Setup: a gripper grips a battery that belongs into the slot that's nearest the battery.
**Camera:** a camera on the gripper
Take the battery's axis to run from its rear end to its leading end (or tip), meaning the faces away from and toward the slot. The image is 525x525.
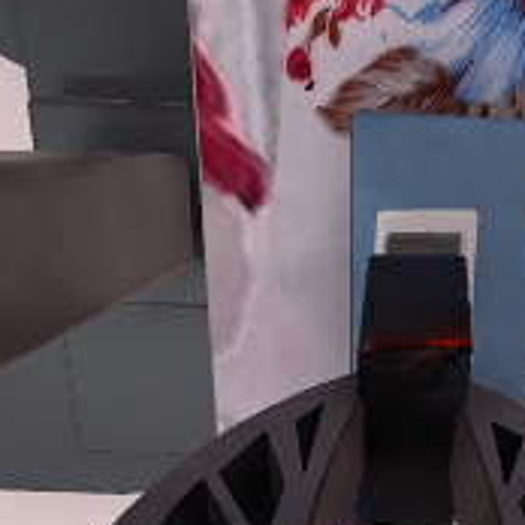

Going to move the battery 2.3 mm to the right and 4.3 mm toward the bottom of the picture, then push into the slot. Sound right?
Not yet. Tilt the battery's rear end 22° toward the top of the picture, pivoting on its leading end. Then make that move, and slide it straight in.
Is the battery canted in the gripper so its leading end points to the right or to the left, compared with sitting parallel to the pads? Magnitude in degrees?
0°
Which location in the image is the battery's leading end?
(409, 354)
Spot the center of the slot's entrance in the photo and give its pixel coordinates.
(418, 328)
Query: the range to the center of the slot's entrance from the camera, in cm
17.7 cm
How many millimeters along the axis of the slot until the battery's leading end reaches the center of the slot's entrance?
Hard to tell from nearly end-on: roughly 37 to 56 mm. A look from the side would help.
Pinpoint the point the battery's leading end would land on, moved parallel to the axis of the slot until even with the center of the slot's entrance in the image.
(408, 310)
